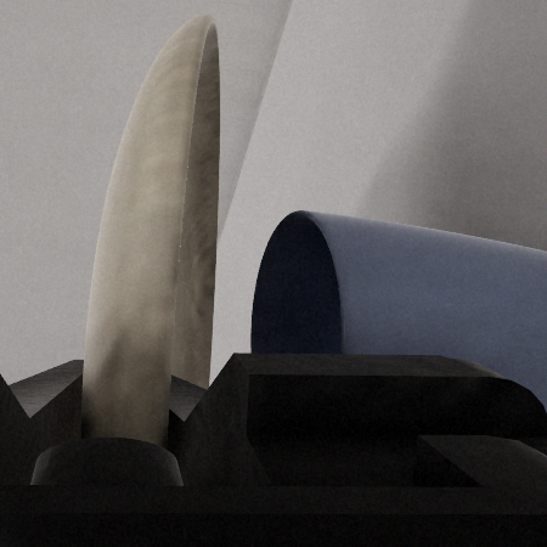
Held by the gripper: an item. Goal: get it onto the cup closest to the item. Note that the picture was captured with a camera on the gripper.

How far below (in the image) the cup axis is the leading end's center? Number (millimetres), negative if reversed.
3
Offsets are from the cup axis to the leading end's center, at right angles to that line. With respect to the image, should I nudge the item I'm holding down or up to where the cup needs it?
up
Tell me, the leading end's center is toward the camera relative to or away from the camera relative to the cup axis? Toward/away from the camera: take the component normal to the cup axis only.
away
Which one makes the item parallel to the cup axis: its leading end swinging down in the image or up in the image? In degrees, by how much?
up, 1°
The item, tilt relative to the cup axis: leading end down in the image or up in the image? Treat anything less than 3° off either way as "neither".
neither
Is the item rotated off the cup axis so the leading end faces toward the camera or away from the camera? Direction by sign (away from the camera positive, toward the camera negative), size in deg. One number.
-14
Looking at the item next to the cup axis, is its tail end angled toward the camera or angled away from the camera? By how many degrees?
away, 14°
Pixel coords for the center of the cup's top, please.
(286, 330)
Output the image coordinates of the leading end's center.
(204, 334)
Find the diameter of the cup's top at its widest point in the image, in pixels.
251 px
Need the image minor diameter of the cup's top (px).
94 px
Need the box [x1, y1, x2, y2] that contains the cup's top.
[250, 210, 344, 461]
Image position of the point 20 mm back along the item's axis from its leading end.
(145, 329)
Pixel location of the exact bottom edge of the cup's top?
(283, 457)
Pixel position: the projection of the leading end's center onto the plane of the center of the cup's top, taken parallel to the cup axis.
(276, 339)
